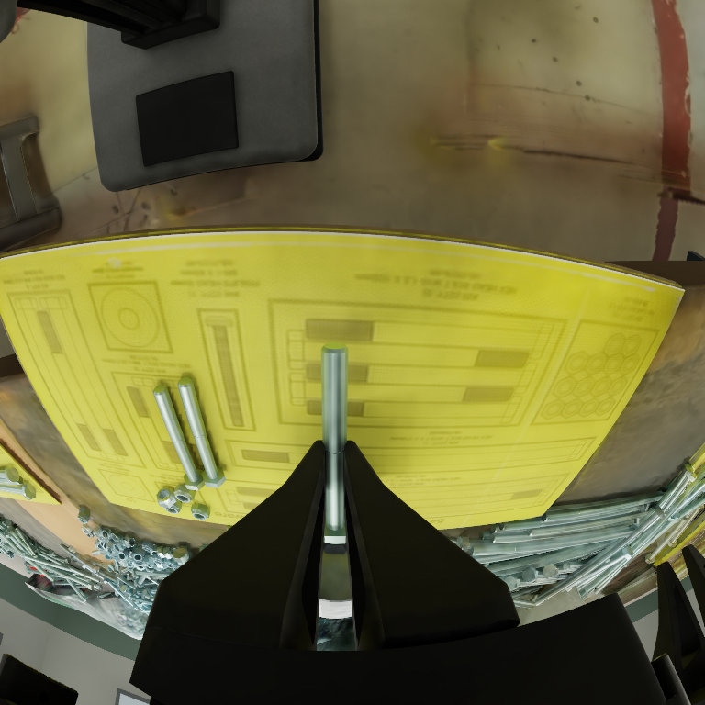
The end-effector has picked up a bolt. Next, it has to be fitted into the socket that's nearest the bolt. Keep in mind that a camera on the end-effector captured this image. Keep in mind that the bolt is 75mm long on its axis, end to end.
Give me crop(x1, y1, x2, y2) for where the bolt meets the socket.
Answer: crop(240, 410, 480, 650)
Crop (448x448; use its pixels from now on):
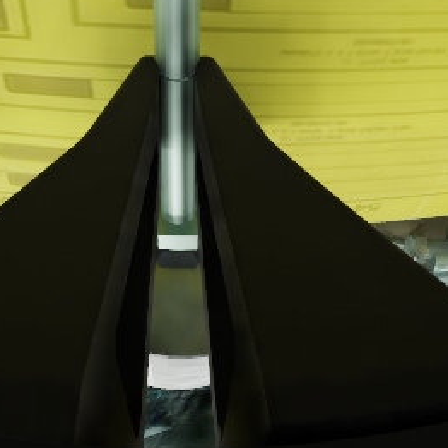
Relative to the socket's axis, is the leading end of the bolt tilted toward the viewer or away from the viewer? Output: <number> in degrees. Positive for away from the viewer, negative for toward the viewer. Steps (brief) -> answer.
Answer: If it were straight, the bolt would be seen about 25° from end-on
It's seen about 41° from end-on
Its rear end leans 41 - 25 = 16° away from the viewer, so its leading end points toward the viewer
Final answer: -16
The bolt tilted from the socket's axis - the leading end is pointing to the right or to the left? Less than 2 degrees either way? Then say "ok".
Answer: ok
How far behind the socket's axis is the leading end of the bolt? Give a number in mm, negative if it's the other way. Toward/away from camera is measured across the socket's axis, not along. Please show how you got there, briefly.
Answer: Leading end at (178, 228), socket at (178, 242)
Gap along the axis ≈ 20.0 mm
Pushed straight in, it lands at (177, 262)
Its miss has a component of 20.2 px toward the viewer
Scale that way ≈ 3.77 px/mm
Offset = 20.2 / 3.77 = 5.4 mm
Final answer: -5.4
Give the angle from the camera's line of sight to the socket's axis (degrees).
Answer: 23
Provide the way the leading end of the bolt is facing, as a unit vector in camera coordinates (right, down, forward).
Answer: [-0.02, 0.94, 0.33]
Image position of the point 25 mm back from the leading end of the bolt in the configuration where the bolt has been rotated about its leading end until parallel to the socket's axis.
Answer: (180, 170)
